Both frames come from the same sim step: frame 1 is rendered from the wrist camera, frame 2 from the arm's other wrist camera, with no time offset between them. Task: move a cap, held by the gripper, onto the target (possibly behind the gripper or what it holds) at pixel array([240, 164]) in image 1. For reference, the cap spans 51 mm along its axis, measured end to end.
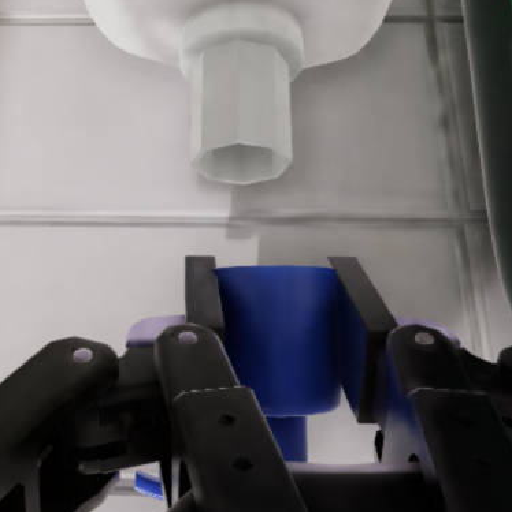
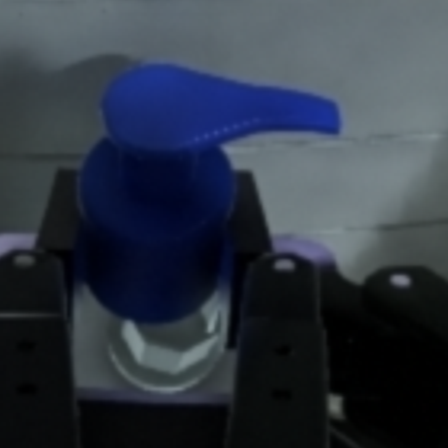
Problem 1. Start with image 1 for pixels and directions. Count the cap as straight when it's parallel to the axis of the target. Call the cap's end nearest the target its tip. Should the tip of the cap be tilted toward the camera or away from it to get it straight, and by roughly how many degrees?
Away from the camera, 13°
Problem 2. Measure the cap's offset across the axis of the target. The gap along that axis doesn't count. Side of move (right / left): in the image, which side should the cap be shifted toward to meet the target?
Left
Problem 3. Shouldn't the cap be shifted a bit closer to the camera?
Yes
